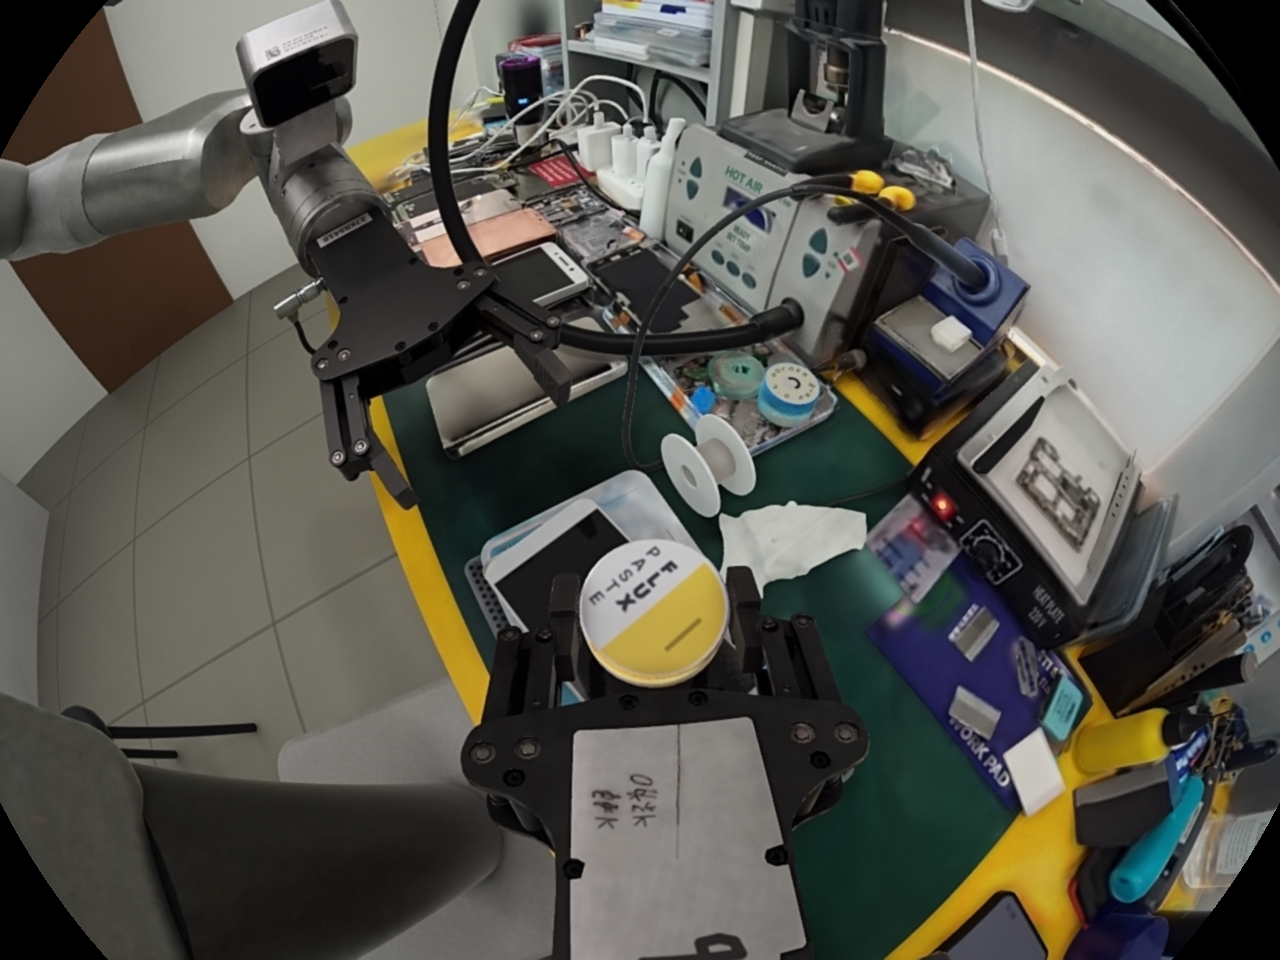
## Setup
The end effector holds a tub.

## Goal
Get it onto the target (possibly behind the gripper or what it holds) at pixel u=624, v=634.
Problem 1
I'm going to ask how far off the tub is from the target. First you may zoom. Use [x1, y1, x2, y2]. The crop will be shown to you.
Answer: [290, 360, 870, 940]
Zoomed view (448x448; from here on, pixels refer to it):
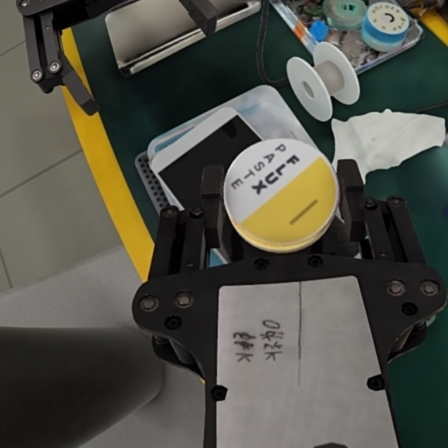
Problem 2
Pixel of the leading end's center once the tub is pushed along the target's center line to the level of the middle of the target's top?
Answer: (278, 222)
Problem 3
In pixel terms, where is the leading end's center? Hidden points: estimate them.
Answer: (281, 200)
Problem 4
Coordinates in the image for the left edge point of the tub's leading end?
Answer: (227, 200)
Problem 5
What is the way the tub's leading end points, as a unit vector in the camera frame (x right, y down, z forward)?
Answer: [0.01, 0.56, 0.83]
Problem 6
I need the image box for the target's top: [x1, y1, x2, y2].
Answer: [145, 100, 383, 341]
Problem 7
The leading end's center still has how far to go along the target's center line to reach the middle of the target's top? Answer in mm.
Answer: Hard to tell when looking along the axis: roughly 38 to 61 mm. A side view would settle it.
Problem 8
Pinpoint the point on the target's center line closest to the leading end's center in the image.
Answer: (255, 188)
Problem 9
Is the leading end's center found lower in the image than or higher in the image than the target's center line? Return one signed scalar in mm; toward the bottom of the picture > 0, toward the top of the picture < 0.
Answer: 6
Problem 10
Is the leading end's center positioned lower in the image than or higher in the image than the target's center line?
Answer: Lower
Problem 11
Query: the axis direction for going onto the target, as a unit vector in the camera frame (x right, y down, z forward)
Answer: [0.00, 0.53, 0.85]
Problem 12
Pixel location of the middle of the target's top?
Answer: (258, 212)
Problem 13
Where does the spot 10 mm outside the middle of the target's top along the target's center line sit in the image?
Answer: (257, 208)
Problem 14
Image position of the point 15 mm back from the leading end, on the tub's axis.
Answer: (281, 190)
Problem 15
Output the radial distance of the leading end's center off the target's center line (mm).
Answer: 13 mm
